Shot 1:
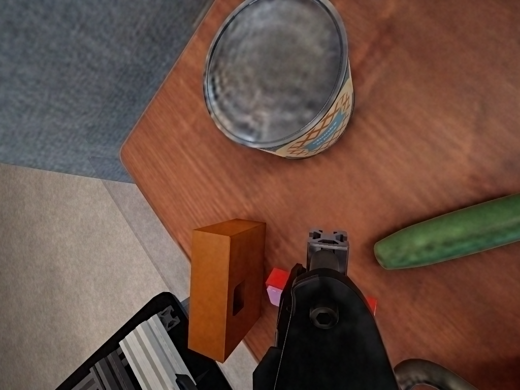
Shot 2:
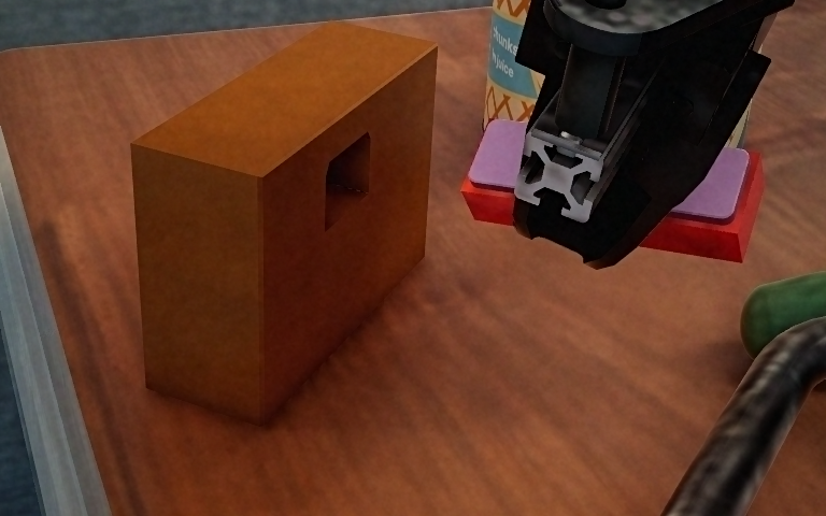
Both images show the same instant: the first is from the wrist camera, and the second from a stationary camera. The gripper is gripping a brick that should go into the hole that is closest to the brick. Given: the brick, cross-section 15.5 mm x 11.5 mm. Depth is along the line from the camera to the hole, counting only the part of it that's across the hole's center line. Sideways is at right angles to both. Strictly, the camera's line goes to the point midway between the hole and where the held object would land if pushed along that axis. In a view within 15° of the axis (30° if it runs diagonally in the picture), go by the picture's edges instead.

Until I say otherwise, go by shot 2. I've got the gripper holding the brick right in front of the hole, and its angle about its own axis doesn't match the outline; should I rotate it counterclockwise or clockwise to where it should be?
Rotate it 33° clockwise.
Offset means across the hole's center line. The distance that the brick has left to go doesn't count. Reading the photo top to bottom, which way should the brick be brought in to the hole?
Toward the bottom
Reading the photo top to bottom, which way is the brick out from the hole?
Toward the top
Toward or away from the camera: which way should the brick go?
Toward the camera
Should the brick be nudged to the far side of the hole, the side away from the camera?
No
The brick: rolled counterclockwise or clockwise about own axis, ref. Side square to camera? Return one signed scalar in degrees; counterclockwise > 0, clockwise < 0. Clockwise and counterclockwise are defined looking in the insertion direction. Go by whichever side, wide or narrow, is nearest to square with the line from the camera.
-32
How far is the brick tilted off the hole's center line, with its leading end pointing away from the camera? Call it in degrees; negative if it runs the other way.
5
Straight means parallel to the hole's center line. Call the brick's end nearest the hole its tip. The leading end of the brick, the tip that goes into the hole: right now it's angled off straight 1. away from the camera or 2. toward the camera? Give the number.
1
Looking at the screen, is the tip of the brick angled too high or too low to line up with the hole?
Too low
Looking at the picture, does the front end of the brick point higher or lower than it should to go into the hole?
lower
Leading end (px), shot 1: [271, 285]
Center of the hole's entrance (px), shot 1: [239, 297]
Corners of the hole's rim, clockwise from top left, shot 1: [234, 287], [245, 278], [243, 306], [232, 318]
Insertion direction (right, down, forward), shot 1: [-0.91, -0.08, 0.40]
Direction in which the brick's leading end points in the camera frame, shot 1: [-0.85, -0.12, 0.51]
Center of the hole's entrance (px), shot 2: [348, 179]
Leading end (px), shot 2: [480, 166]
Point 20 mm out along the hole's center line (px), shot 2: [453, 206]
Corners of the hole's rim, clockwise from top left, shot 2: [326, 164], [371, 128], [368, 193], [324, 232]
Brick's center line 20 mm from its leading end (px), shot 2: [587, 181]
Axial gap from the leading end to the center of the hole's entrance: 19.6 mm
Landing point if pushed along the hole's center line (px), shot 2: [380, 141]
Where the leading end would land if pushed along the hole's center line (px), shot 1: [238, 277]
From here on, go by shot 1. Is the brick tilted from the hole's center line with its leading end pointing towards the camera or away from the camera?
Away
